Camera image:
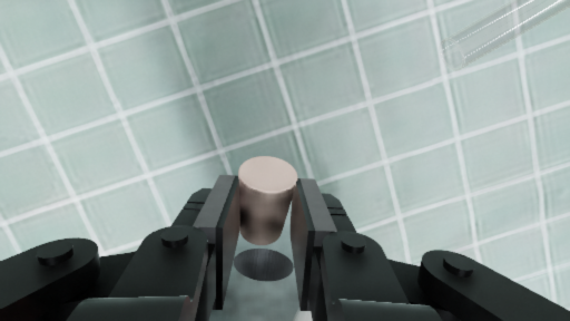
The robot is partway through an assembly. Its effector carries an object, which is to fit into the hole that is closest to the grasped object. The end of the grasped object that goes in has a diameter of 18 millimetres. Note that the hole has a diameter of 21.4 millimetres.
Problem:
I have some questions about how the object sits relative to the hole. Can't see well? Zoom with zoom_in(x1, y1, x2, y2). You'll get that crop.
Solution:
zoom_in(120, 121, 320, 321)
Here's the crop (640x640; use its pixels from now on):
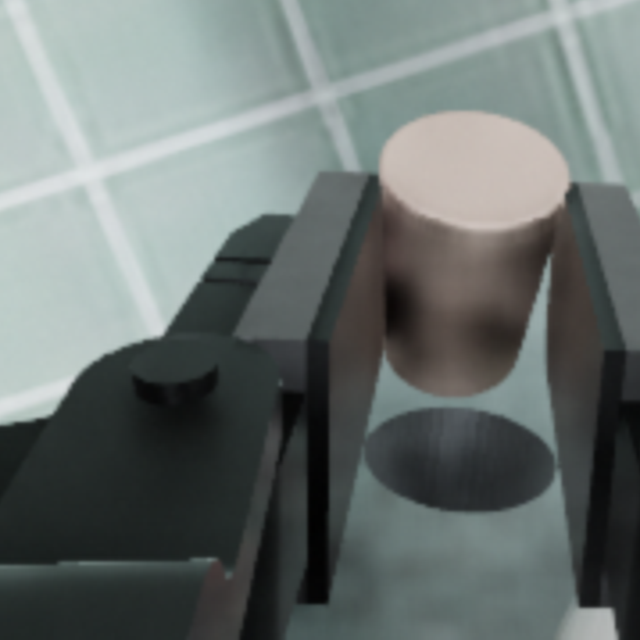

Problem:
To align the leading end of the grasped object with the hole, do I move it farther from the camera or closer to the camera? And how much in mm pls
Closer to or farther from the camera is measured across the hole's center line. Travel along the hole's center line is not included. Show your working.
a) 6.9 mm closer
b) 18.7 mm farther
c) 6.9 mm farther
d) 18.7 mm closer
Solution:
Leading end at (451, 344), hole at (460, 455)
Gap along the axis ≈ 9.8 mm
Pushed straight in, it lands at (441, 421)
Its miss has a component of 31.4 px farther from the camera
Scale that way ≈ 4.52 px/mm
Offset = 31.4 / 4.52 = 6.9 mm
Final answer: a

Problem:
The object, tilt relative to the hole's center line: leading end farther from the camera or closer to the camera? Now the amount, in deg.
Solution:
Farther, 24 deg

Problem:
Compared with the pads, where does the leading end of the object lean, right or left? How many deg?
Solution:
Left, 4 deg
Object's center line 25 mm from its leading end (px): (474, 178)
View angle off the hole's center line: 60 deg
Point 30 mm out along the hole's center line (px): (494, 197)
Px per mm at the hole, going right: 9.0
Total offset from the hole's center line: 7.4 mm
